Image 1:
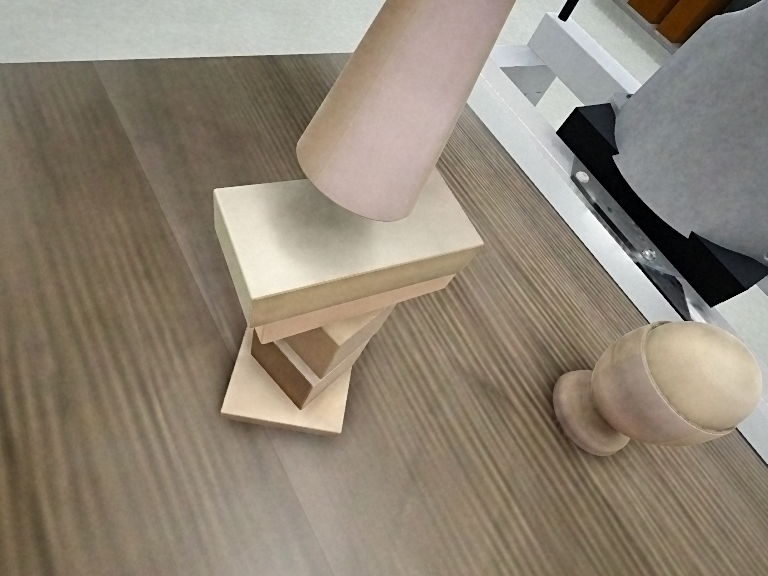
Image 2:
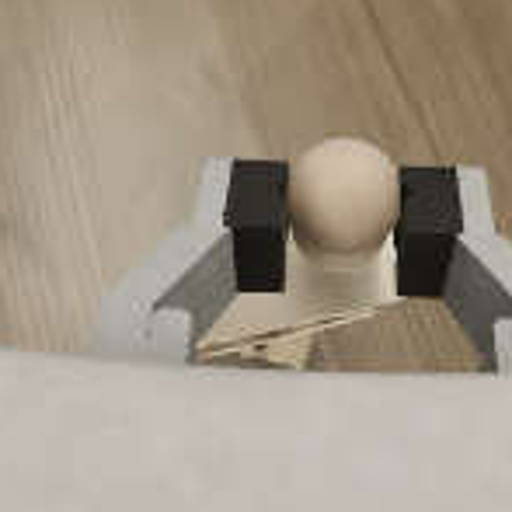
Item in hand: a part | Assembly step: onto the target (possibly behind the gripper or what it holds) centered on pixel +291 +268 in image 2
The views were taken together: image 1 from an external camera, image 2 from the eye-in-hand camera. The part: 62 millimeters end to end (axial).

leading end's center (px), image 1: (356, 179)
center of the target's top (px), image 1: (361, 218)
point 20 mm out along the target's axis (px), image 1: (387, 154)
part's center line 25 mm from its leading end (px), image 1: (419, 40)
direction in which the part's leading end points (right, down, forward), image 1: [-0.41, 0.62, 0.67]
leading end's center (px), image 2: (339, 222)
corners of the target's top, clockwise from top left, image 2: (165, 236), (386, 193), (413, 295), (188, 346)
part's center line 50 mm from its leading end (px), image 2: (360, 204)
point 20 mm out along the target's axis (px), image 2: (305, 255)
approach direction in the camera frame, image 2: [-0.24, 0.35, 0.90]
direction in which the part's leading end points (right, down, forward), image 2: [-0.09, 0.22, 0.97]
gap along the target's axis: 20.5 mm
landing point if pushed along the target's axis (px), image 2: (321, 239)
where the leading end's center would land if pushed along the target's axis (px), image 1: (333, 244)
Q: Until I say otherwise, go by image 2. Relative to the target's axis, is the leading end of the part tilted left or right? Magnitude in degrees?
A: right, 9°
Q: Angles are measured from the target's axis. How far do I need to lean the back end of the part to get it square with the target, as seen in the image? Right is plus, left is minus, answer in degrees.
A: 9°
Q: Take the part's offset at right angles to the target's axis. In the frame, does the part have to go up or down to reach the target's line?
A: It has to go down in the frame.
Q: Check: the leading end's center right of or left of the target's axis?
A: right
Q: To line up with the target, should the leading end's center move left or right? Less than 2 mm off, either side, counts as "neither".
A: left
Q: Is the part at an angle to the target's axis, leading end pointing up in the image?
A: yes
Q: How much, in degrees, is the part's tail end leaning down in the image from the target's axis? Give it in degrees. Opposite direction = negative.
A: +9
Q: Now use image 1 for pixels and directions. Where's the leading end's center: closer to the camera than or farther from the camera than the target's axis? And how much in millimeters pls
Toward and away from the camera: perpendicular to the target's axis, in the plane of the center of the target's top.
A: closer, 10.7 mm
